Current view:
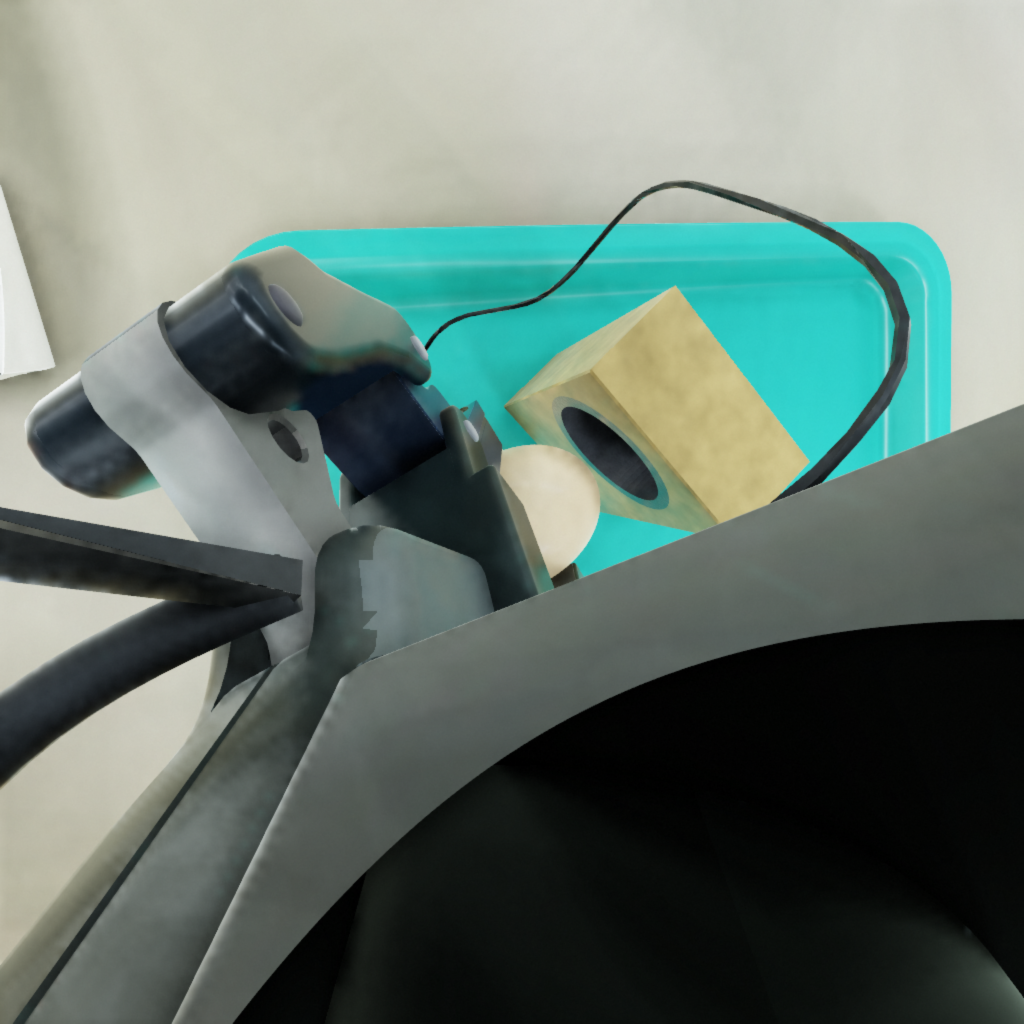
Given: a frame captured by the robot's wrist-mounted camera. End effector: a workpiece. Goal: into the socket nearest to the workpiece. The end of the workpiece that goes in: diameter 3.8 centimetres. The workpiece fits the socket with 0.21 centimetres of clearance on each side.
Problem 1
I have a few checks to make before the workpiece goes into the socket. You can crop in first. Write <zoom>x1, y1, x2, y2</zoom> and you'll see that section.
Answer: <zoom>450, 330, 700, 580</zoom>
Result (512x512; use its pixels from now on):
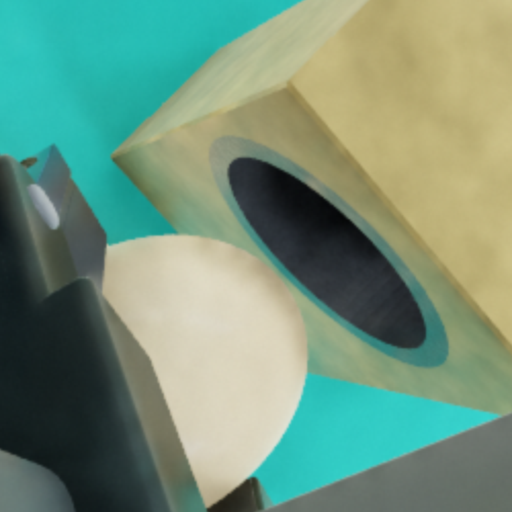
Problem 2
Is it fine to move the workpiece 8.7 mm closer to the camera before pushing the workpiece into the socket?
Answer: Not yet. That move goes the wrong way. Swing the workpiece's back end 14 deg right and 3 deg closer to the camera, pivoting on its leading end. Move the workpiece 8.7 mm farther from the camera. Then push it straight in.
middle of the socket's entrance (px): [323, 255]
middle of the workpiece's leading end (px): [289, 294]
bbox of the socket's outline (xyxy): [227, 157, 426, 348]
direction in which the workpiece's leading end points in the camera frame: [0.86, -0.51, 0.05]
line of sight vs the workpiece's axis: 78 deg
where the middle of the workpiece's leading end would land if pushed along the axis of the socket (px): [337, 245]
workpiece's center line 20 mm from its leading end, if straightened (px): [198, 387]
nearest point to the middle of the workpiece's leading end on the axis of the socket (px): [277, 302]
